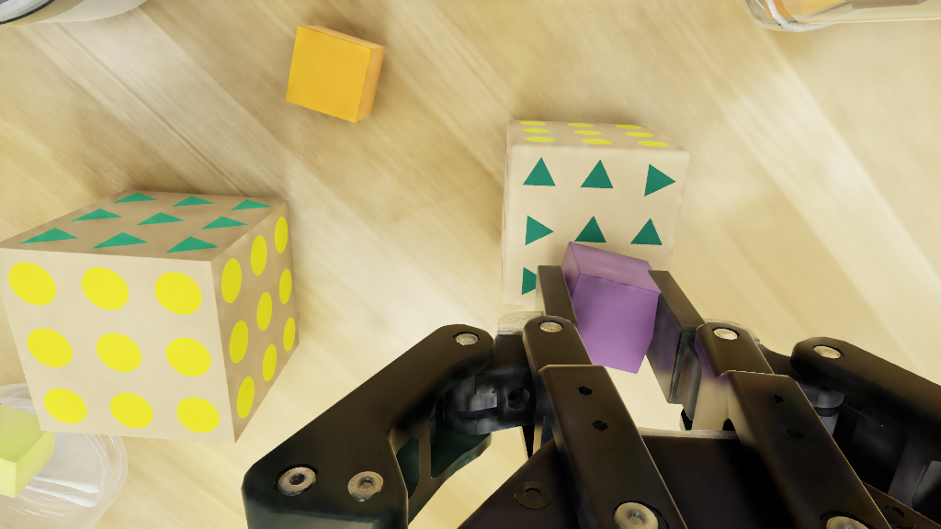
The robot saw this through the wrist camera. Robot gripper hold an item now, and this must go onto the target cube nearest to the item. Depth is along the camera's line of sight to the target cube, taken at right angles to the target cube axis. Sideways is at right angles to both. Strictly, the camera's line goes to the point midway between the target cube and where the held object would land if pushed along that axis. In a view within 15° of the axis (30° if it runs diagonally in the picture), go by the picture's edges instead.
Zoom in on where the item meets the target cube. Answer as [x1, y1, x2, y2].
[420, 0, 830, 410]
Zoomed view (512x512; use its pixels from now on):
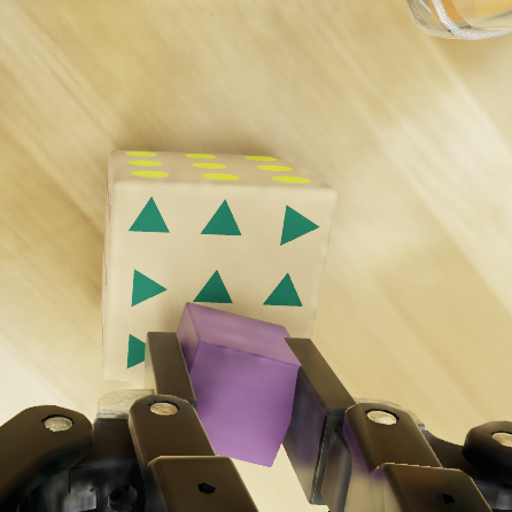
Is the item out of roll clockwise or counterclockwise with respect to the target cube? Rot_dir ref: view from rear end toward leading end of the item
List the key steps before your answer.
Across its leading end, its midline runs from (170, 347) to (266, 371)
Matched to the target cube, that would run from (168, 356) to (269, 361)
So it's rolled about 12° clockwise
Final answer: Clockwise
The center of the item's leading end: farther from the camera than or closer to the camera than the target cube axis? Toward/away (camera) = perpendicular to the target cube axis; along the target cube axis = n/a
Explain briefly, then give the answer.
Leading end at (218, 359), target cube at (214, 291)
Gap along the axis ≈ 7.2 mm
Pushed straight on, it lands at (214, 347)
Its miss has a component of 51.9 px farther from the camera
Scale that way ≈ 3.59 px/mm
Offset = 51.9 / 3.59 = 14.5 mm
Final answer: Farther
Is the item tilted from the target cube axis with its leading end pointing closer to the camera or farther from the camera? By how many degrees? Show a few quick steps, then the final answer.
Leading end at (218, 359)
20 mm back along its center line: (232, 395)
If it were straight, that would be at (233, 396)
The difference has a component of 0.7 px closer to the camera
At about 3.94 px/mm, that's 0.7 / 3.94 = 0.2 mm
Its rear end leans asin(0.2 / 20) = 1° that way, so its leading end points farther from the camera
Final answer: Farther, 1 degree
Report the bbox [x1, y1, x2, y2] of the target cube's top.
[102, 180, 340, 391]
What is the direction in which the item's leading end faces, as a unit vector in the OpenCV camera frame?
[0.05, -0.37, 0.93]
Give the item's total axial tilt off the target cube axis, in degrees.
1 degree
